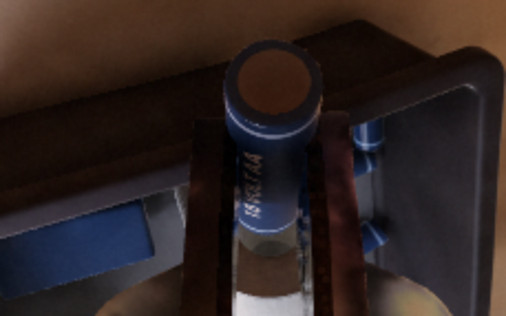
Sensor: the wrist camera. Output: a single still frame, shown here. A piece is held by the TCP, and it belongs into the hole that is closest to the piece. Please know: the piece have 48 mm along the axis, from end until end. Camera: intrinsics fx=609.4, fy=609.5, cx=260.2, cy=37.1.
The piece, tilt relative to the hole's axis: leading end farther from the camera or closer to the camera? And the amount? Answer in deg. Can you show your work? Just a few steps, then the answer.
If it were straight, the piece would be seen about 32° from end-on
It's seen about 21° from end-on
Its tail end leans 32 - 21 = 11° closer to the camera, so its leading end points farther from the camera
So: 11° farther
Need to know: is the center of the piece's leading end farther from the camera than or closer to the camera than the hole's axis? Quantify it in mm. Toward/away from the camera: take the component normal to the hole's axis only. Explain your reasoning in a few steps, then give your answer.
Leading end at (265, 201), hole at (269, 222)
Gap along the axis ≈ 13.4 mm
Pushed straight in, it lands at (268, 234)
Its miss has a component of 11.8 px closer to the camera
Scale that way ≈ 4.11 px/mm
Offset = 11.8 / 4.11 = 2.9 mm
So: 2.9 mm closer
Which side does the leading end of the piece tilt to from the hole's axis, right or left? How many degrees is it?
3° left
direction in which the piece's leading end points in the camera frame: [-0.01, 0.59, 0.81]
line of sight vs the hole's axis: 30°
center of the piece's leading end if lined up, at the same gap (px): (266, 189)
